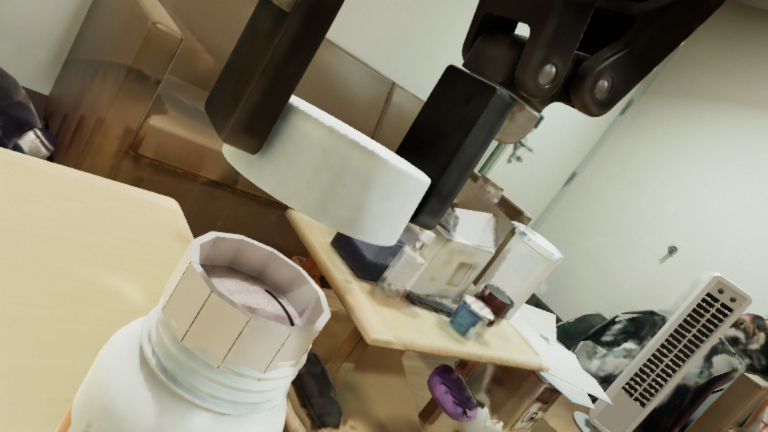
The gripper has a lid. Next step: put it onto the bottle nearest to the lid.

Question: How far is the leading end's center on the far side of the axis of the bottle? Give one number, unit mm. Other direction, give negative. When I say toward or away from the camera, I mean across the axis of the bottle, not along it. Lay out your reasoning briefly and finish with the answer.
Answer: Leading end at (312, 194), bottle at (263, 279)
Gap along the axis ≈ 25.4 mm
Pushed straight on, it lands at (257, 280)
Its miss has a component of 4.3 px nearer to the camera
Scale that way ≈ 1.89 px/mm
Offset = 4.3 / 1.89 = 2.3 mm
So: -2.3

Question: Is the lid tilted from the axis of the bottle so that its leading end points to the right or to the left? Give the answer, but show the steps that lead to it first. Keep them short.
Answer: Leading end at (312, 194)
10 mm back along its center line: (333, 156)
If it were straight, that would be at (335, 158)
The difference has a component of 2.4 px to the left
At about 4.48 px/mm, that's 2.4 / 4.48 = 0.5 mm
Its top leans asin(0.5 / 10) = 3° that way, so its leading end points to the right
So: Right

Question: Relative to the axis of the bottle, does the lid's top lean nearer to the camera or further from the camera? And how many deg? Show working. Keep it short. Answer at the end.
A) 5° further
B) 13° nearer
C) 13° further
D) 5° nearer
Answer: If it were straight, the lid would be seen about 74° from end-on
It's seen about 79° from end-on
Its top leans 79 - 74 = 5° further from the camera, so its leading end points nearer to the camera
So: A

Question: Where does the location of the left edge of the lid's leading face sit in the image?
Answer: (225, 146)

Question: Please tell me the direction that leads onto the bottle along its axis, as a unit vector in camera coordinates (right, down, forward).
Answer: [-0.55, 0.80, 0.24]

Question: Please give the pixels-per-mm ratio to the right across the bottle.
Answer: 4.1
